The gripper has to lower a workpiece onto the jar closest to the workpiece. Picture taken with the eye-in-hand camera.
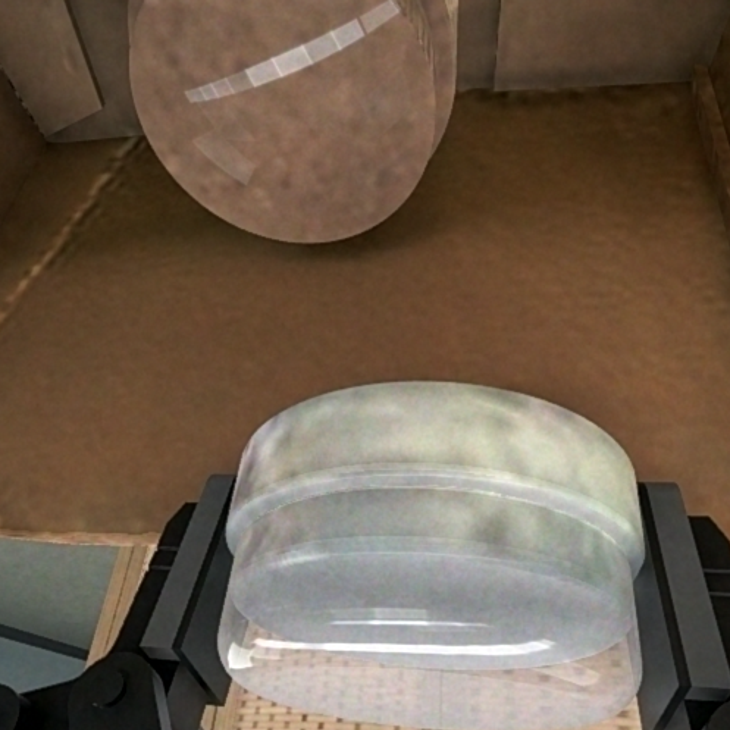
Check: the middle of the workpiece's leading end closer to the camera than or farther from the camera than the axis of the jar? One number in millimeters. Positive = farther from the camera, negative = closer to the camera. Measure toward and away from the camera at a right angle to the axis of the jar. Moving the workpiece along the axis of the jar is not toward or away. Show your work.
Leading end at [430, 497], jar at [284, 122]
Gap along the axis ≈ 69.0 mm
Pushed straight on, it lands at [439, 241]
Its miss has a component of 95.3 px farther from the camera
Scale that way ≈ 3.96 px/mm
Offset = 95.3 / 3.96 = 24.1 mm
Answer: +24.1

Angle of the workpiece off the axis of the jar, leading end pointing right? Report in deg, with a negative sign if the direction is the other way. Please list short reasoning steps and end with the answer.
Leading end at [430, 497]
30 mm back along its center line: [422, 660]
If it were straight, that would be at [425, 661]
The difference has a component of 3.1 px left
At about 6.06 px/mm, that's 3.1 / 6.06 = 0.5 mm
Its rear end leans asin(0.5 / 30) = 1° that way, so its leading end points right
Answer: +1
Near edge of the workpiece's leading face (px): [480, 383]
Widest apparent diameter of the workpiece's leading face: 394 px
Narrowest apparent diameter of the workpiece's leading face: 185 px
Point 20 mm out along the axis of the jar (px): [269, 186]
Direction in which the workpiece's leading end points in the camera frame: [0.09, -0.87, 0.49]
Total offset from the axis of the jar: 44.0 mm
